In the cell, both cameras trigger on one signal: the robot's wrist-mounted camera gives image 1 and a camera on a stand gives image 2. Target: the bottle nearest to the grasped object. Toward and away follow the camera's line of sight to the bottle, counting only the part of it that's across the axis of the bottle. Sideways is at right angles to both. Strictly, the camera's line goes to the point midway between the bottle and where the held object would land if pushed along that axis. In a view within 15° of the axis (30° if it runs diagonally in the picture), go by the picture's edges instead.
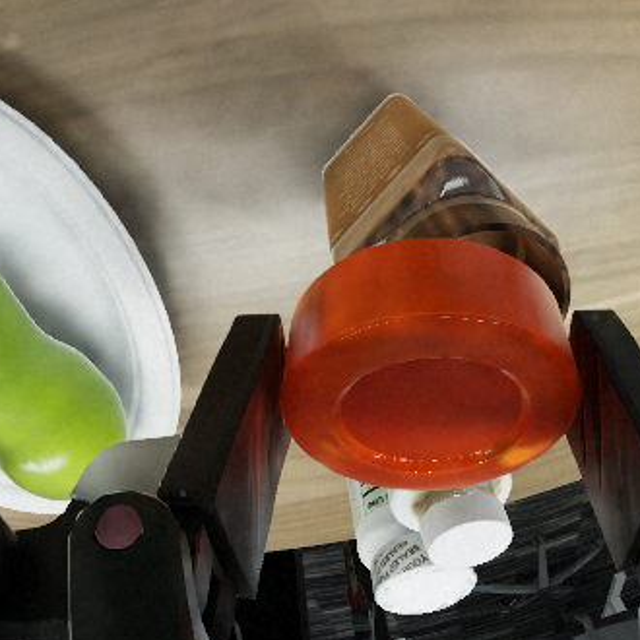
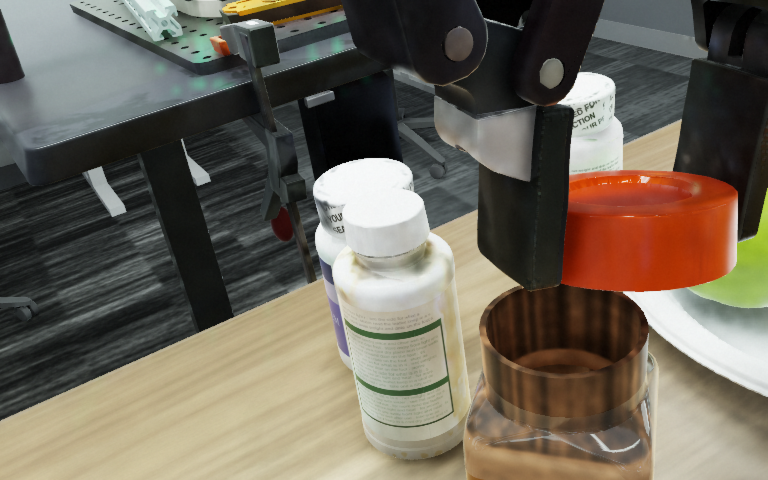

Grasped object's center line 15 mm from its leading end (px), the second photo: (625, 190)
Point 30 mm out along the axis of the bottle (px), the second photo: (557, 208)
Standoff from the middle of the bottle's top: 14.3 mm
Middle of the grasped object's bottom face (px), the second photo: (624, 257)
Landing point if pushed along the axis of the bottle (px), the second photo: (623, 309)
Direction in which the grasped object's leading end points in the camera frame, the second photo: [0.08, 0.96, 0.28]
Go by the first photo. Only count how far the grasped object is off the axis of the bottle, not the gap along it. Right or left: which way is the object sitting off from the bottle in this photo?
left
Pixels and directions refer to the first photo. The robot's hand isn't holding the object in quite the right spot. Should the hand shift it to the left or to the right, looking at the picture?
It should shift it to the right.
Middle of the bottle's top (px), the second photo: (561, 323)
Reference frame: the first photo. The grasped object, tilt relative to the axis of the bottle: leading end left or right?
Right
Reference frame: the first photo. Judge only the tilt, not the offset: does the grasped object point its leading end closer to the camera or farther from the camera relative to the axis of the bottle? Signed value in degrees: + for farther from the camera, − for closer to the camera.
-7
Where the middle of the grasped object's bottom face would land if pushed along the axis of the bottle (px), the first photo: (410, 303)
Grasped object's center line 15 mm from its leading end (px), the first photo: (433, 422)
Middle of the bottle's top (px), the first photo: (484, 312)
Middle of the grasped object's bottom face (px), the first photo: (427, 347)
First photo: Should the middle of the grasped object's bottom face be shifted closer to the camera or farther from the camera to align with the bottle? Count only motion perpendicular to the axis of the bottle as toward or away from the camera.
Farther
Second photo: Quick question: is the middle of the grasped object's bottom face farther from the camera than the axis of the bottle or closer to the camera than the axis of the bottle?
Farther
